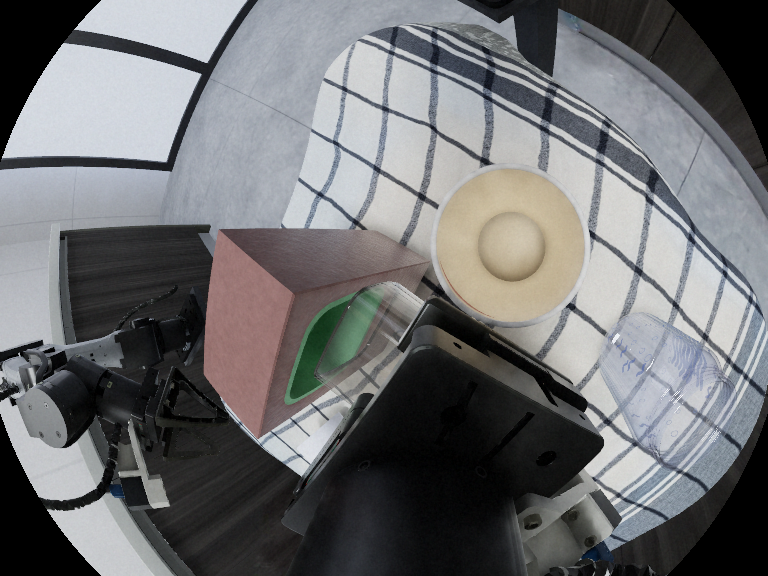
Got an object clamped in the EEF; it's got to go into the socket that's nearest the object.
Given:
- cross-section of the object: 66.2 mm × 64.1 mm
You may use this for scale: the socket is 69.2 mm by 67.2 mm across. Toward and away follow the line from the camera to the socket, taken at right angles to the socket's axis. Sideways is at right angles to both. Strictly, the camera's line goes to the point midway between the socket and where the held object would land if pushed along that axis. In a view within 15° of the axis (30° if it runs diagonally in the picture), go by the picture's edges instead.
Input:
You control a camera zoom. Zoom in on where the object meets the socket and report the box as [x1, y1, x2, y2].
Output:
[240, 200, 460, 420]
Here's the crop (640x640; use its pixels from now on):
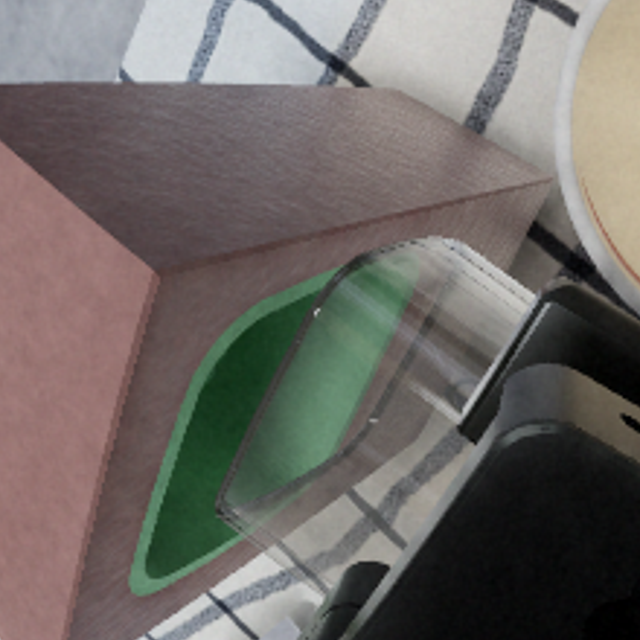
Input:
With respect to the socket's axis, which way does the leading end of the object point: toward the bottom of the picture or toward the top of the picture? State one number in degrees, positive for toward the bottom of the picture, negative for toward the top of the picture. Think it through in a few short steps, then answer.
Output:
Leading end at (346, 374)
20 mm back along its center line: (423, 431)
If it were straight, that would be at (424, 430)
The difference has a component of 1.8 px toward the bottom of the picture
At about 5.02 px/mm, that's 1.8 / 5.02 = 0.4 mm
Its tail end leans asin(0.4 / 20) = 1° that way, so its leading end points toward the top of the picture
Answer: -1
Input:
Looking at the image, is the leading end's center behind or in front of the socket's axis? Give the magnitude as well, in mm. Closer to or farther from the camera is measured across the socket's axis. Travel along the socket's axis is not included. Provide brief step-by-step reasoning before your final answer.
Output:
Leading end at (346, 374), socket at (282, 423)
Gap along the axis ≈ 3.2 mm
Pushed straight in, it lands at (334, 365)
Its miss has a component of 6.4 px away from the viewer
Scale that way ≈ 1.65 px/mm
Offset = 6.4 / 1.65 = 3.9 mm
Answer: 3.9 mm behind
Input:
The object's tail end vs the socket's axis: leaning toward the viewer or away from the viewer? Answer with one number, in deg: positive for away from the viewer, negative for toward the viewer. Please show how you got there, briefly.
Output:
If it were straight, the object would be seen about 72° from end-on
It's seen about 72° from end-on
Its tail end leans 72 - 72 = 0°
Answer: 0
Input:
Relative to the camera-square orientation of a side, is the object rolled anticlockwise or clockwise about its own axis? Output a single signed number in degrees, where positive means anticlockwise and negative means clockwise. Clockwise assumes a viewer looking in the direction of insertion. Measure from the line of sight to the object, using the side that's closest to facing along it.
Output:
26
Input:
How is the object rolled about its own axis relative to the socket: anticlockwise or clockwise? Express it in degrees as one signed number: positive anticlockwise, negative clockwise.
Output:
-7
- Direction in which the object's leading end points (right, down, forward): [-0.79, -0.53, 0.32]
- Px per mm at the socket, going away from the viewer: 1.7
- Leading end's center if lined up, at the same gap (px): (294, 433)
